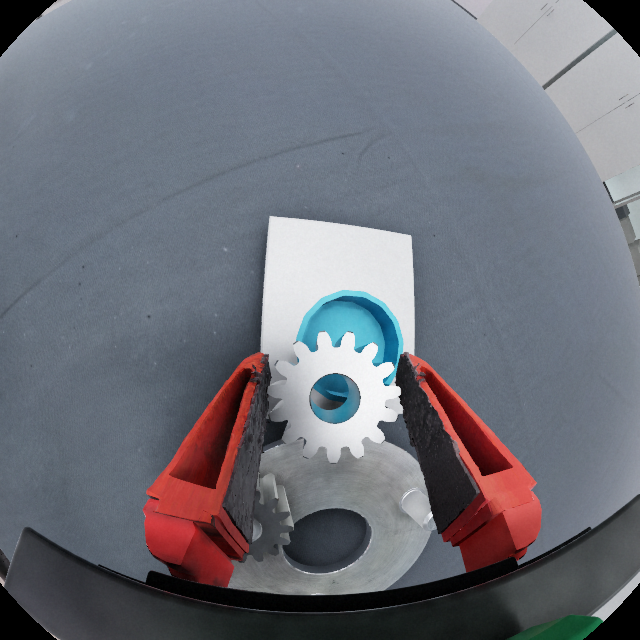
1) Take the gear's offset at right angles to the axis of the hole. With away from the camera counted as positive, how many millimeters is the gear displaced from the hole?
-8.9 mm
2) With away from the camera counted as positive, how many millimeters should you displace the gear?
8.9 mm
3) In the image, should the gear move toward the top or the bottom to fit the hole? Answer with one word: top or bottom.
top
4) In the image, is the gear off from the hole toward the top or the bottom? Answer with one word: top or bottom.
bottom
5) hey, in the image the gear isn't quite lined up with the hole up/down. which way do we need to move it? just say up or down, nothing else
up
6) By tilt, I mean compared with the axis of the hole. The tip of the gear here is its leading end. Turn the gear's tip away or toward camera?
toward
